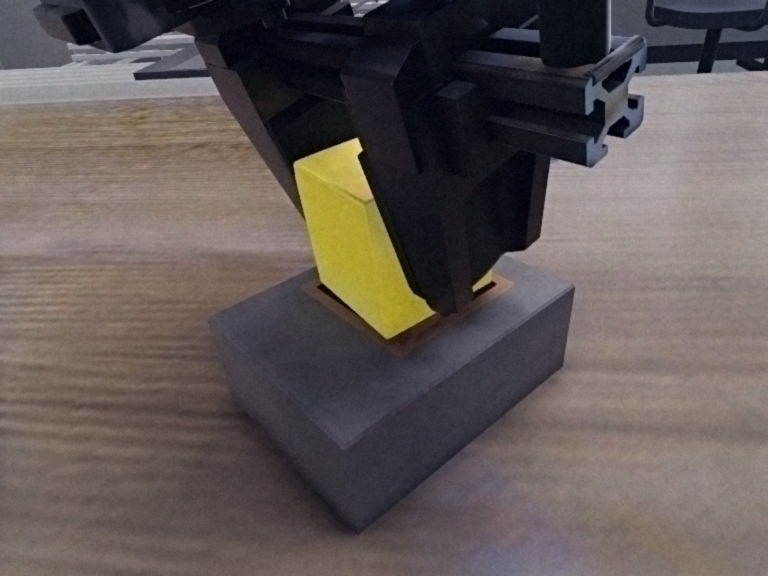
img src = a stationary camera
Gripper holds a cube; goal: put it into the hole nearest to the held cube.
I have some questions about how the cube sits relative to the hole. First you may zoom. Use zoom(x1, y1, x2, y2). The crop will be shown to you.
zoom(220, 140, 560, 480)
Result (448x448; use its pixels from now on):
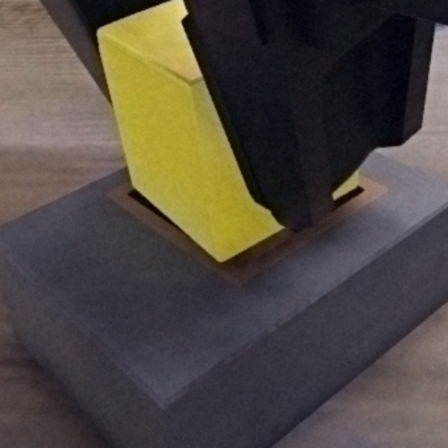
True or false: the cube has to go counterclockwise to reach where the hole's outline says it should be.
True.
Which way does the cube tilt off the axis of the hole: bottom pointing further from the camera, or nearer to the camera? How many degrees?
2° further
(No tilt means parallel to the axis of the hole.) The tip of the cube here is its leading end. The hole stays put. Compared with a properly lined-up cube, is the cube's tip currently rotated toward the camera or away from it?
The tip is rotated 2° away from the camera.
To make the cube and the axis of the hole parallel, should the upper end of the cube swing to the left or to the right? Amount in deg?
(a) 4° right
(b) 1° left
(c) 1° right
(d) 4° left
a
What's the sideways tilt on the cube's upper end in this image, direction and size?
Left, 4°
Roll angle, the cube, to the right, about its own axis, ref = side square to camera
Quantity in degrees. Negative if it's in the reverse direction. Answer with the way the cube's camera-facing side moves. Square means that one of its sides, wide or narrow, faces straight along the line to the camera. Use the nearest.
31
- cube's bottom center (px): (241, 187)
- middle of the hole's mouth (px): (244, 191)
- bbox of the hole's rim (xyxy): [125, 132, 366, 269]
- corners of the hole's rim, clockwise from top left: (125, 193), (248, 132), (366, 189), (238, 269)
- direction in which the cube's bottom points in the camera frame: [0.13, 0.80, 0.58]
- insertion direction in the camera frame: [0.07, 0.83, 0.56]
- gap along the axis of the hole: 1.2 mm
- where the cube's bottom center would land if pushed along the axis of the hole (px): (242, 193)
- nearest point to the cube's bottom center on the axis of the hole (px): (243, 185)
